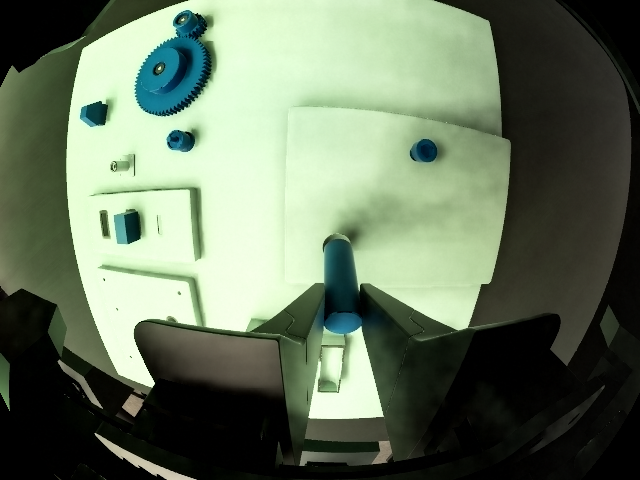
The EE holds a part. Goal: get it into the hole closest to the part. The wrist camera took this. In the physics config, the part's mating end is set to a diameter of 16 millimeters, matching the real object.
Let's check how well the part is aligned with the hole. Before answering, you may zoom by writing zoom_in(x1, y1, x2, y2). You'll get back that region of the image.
zoom_in(280, 180, 410, 310)
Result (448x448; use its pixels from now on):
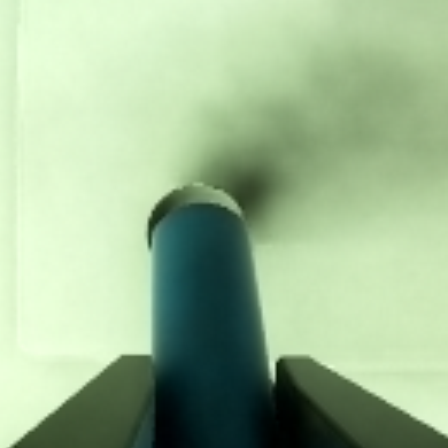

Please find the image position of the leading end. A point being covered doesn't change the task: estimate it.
(201, 242)

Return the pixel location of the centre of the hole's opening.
(196, 232)

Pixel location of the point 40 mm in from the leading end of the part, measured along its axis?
(214, 434)

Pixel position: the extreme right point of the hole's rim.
(245, 222)

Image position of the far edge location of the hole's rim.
(206, 278)

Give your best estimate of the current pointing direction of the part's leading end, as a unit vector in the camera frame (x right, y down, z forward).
[0.02, -0.56, 0.82]

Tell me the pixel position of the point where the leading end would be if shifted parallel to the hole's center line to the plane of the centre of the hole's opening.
(198, 226)

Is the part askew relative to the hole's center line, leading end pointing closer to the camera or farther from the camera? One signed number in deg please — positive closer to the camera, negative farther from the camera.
19

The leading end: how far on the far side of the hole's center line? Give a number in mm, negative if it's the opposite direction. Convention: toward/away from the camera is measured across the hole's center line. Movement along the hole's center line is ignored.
-1.0

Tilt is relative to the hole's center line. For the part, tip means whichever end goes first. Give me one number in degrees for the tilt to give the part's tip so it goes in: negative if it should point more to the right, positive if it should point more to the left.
+5°

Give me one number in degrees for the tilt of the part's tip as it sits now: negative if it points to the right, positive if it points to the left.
-5°
